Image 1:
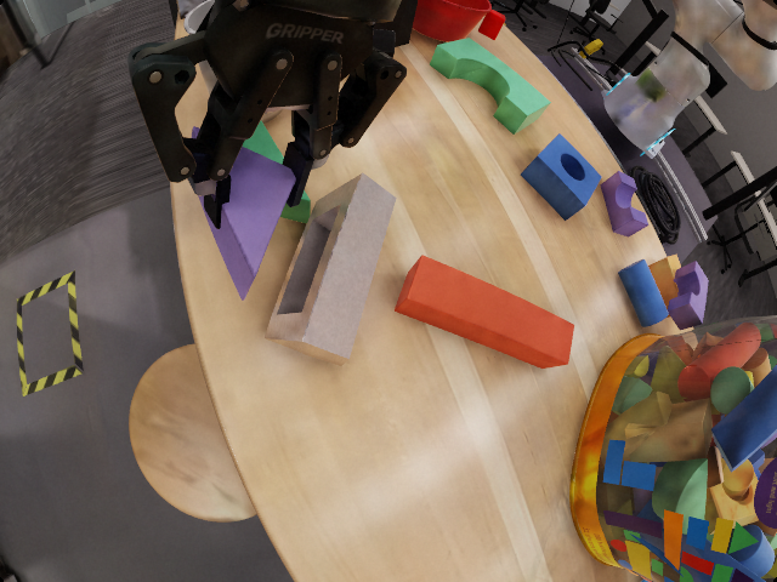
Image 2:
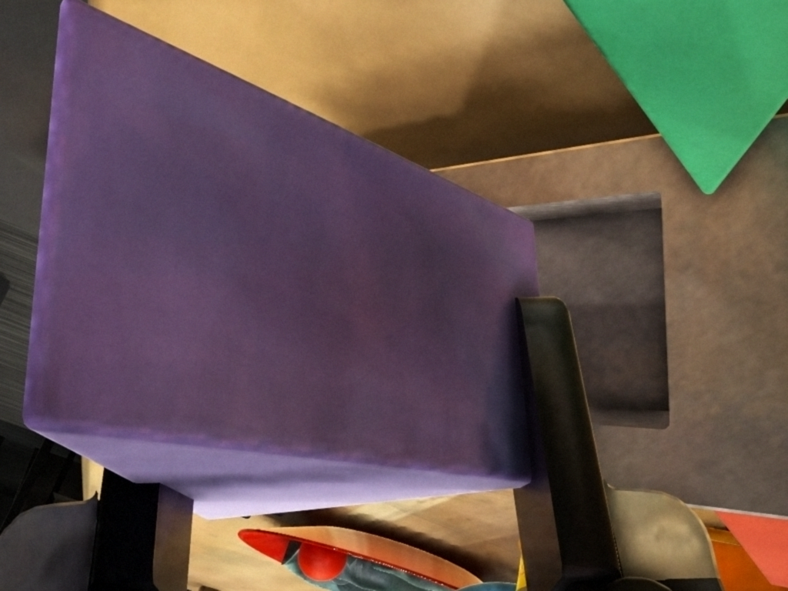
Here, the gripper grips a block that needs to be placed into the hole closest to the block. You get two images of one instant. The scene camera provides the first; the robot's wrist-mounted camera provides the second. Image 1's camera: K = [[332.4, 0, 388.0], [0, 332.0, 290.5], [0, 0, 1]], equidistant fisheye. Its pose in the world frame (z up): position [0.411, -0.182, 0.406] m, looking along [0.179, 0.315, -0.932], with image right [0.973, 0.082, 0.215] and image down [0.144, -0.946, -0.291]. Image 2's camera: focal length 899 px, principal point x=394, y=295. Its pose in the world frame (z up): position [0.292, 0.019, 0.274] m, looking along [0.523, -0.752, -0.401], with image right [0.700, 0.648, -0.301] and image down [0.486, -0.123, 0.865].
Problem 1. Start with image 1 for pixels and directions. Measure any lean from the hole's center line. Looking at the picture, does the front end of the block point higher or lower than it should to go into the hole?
higher

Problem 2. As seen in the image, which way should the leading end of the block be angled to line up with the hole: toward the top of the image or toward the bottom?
bottom

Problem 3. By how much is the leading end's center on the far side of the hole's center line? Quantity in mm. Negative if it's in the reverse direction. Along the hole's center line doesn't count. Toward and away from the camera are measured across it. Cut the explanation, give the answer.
-11.5

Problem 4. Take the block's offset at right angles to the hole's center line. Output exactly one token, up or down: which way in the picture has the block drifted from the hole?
up

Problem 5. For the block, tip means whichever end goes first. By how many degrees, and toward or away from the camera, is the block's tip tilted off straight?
11 degrees, toward the camera.

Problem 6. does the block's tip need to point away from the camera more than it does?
yes

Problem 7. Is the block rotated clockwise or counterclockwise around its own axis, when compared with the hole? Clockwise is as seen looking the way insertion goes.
Counterclockwise

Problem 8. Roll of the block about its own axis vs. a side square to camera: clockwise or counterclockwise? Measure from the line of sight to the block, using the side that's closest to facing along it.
Counterclockwise
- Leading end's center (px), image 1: x=270, y=235
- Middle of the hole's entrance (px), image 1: x=307, y=259
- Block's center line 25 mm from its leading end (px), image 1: x=232, y=218
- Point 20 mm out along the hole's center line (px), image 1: x=281, y=245
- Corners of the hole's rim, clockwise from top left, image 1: x=312, y=219, x=341, y=203, x=301, y=312, x=276, y=314
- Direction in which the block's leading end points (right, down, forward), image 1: [0.83, 0.37, 0.41]
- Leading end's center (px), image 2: x=353, y=387
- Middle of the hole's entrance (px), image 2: x=476, y=313
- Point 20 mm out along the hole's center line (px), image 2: x=409, y=315
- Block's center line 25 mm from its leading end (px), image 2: x=235, y=365
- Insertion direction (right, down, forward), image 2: [0.66, 0.00, 0.75]
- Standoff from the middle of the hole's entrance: 32.3 mm
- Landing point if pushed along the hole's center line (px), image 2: x=469, y=374
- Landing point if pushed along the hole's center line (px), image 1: x=314, y=259
